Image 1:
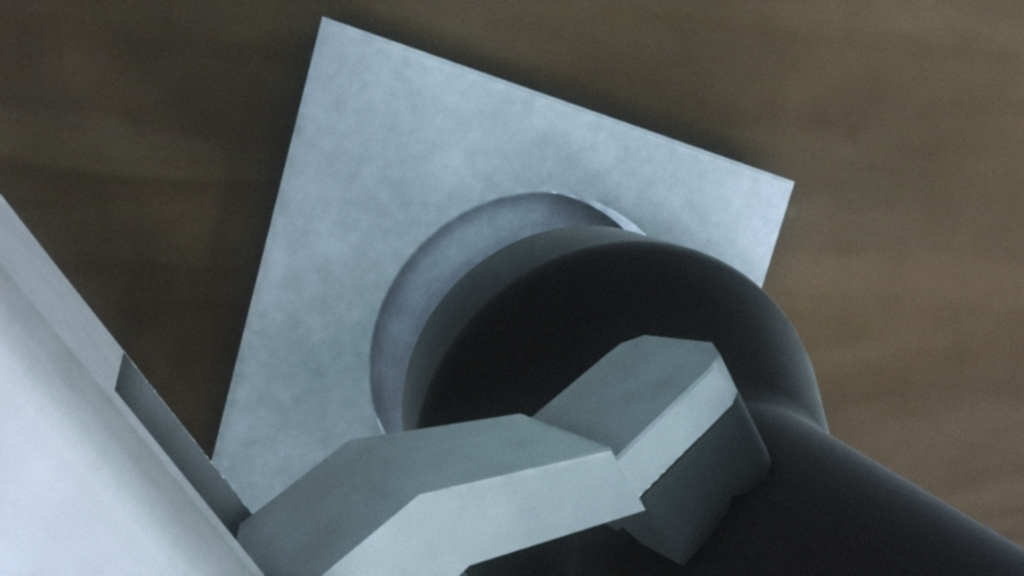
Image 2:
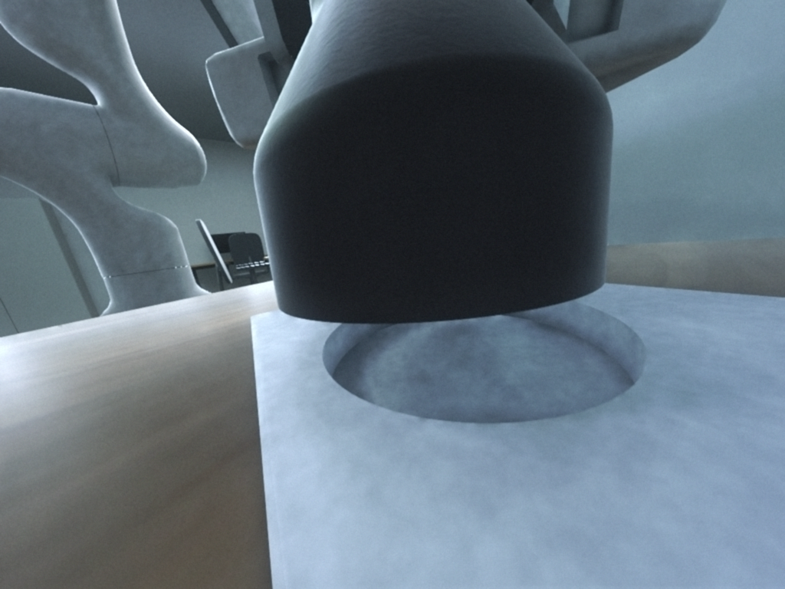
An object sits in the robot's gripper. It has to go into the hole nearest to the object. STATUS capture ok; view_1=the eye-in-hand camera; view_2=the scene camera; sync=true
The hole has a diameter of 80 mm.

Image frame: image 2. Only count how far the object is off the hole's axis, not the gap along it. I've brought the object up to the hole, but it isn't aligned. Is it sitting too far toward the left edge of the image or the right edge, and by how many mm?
The left edge, 8.2 mm

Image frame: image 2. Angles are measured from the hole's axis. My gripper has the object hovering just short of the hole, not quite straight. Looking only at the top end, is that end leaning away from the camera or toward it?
Away from the camera.
